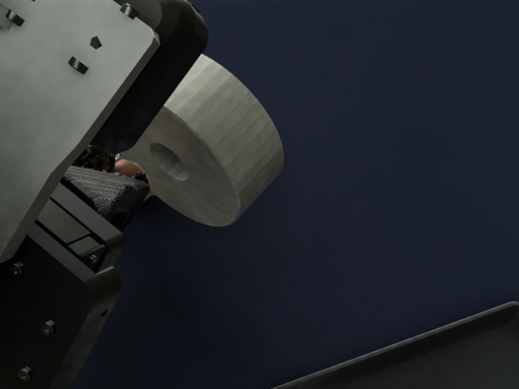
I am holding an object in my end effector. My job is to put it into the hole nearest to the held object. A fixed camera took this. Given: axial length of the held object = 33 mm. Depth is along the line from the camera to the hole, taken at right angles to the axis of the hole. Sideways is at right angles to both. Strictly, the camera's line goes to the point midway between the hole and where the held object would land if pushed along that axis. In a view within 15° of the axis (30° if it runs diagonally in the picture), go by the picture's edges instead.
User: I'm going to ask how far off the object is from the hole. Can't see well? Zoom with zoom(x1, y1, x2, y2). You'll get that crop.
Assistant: zoom(100, 100, 220, 220)
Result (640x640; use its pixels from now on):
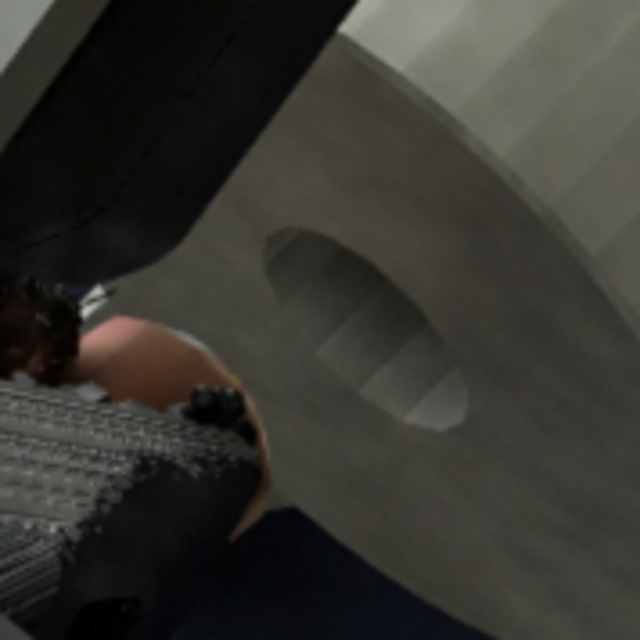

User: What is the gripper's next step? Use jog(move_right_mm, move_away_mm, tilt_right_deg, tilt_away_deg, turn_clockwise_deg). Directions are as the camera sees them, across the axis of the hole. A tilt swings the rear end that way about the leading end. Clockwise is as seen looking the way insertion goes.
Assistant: jog(4.1, -3.9, 6, 9, 0)

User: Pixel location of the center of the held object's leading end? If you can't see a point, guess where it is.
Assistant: [202, 403]

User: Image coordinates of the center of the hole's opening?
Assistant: [365, 329]

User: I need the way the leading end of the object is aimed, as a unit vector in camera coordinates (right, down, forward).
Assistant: [0.61, -0.54, 0.58]

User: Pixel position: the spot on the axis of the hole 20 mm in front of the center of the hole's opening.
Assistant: [163, 533]

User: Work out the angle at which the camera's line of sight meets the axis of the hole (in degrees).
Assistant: 66.2°

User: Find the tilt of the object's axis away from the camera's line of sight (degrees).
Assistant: 58.7°

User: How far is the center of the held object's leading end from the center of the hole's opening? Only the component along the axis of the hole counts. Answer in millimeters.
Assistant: 10.1 mm

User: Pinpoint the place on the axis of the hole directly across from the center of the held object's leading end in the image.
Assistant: [263, 431]

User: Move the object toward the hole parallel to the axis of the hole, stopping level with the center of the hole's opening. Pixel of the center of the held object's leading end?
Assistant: [303, 302]
